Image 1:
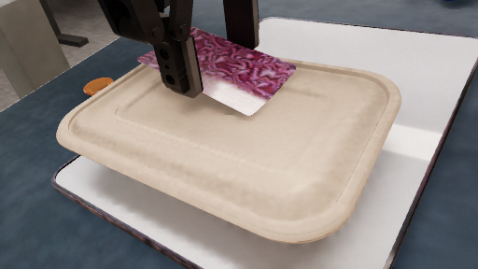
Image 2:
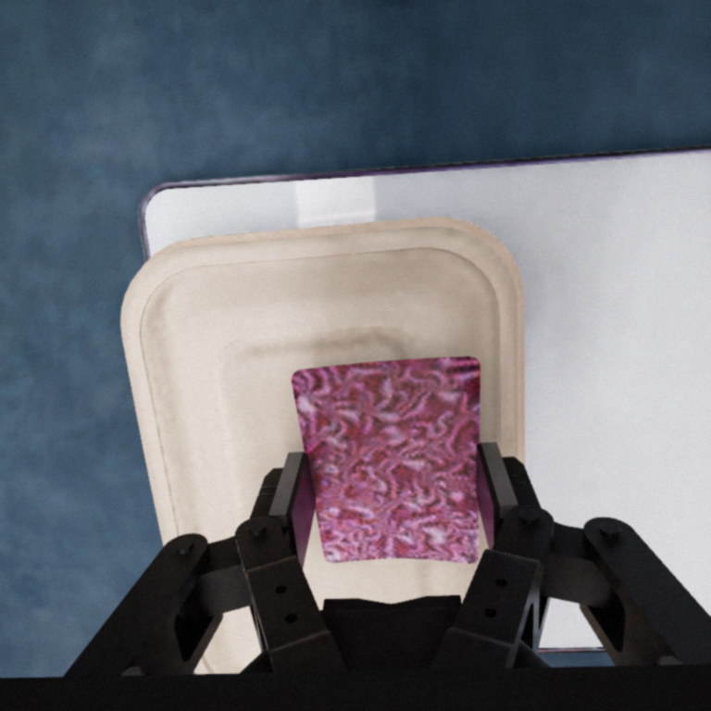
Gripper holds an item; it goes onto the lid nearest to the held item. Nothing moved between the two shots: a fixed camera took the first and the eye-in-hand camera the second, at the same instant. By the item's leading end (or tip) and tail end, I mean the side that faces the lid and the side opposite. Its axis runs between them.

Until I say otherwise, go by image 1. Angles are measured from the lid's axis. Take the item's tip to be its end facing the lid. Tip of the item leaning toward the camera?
No
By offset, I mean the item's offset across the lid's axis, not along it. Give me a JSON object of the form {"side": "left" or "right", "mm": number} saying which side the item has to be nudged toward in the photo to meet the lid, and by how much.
{"side": "left", "mm": 3.9}
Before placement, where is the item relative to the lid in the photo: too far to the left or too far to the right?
It's too far to the right.
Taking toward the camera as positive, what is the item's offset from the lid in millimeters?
-31.2 mm
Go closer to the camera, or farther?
Closer.
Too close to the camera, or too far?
Too far.
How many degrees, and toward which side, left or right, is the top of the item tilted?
11 degrees, right
